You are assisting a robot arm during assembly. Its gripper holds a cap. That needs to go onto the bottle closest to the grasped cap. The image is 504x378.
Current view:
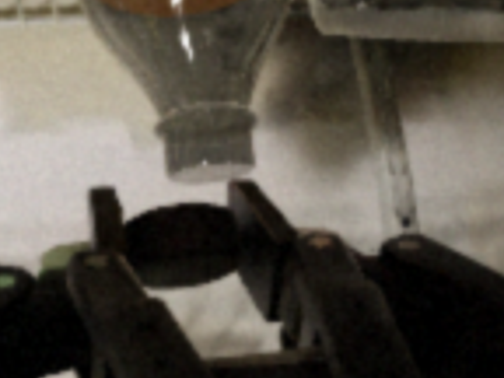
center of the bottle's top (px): (210, 174)
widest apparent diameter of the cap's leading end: 118 px
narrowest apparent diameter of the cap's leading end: 43 px
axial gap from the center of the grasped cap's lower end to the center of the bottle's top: 14.5 mm
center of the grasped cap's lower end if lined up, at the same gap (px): (215, 227)
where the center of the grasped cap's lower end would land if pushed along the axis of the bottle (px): (174, 171)

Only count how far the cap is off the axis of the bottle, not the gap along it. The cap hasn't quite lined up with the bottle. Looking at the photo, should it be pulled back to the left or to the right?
It should be pulled back to the right.

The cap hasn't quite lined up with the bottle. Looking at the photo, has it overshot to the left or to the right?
It has overshot to the left.

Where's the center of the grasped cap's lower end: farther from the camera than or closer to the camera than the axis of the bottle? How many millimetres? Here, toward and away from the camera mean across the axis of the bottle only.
Unclear from this view: probably between 10.0 mm closer and 7.0 mm farther. I'd look again from closer, or from another side.

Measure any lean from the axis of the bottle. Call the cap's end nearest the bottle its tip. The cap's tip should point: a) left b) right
b

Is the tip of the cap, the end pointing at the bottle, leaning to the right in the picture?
No

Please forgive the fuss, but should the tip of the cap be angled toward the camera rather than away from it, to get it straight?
Yes

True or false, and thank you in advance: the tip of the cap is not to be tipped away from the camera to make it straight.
True
